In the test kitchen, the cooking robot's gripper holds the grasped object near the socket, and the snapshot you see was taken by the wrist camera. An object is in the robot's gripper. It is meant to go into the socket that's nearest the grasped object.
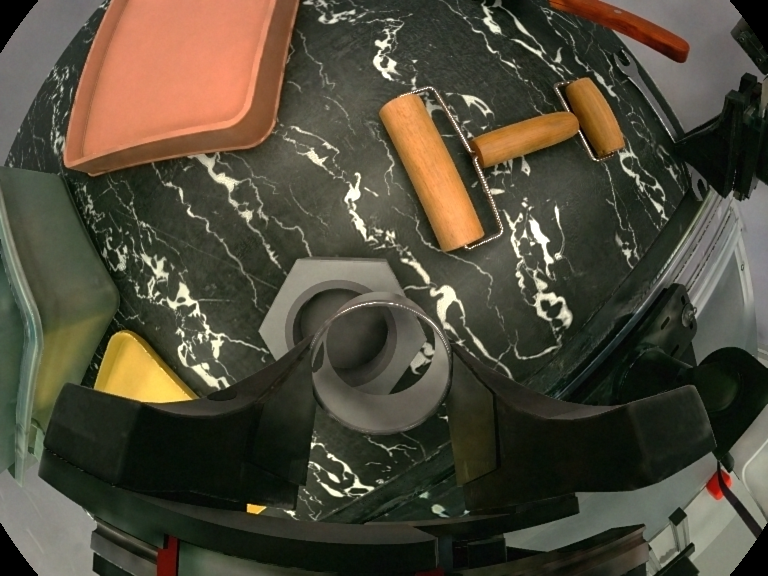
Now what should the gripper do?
Shift the object 23 mm to the left and 10 mm away from the viewer. Then push it straight in.
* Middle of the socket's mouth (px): (339, 336)
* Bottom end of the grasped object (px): (380, 346)
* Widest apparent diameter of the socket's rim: 97 px
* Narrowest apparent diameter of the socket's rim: 91 px
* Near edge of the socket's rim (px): (351, 289)
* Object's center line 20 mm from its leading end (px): (380, 361)
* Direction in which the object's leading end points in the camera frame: [-0.01, -0.14, 0.99]
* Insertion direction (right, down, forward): [0.00, -0.14, 0.99]
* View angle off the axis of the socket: 19.1 degrees
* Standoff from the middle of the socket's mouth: 28 mm
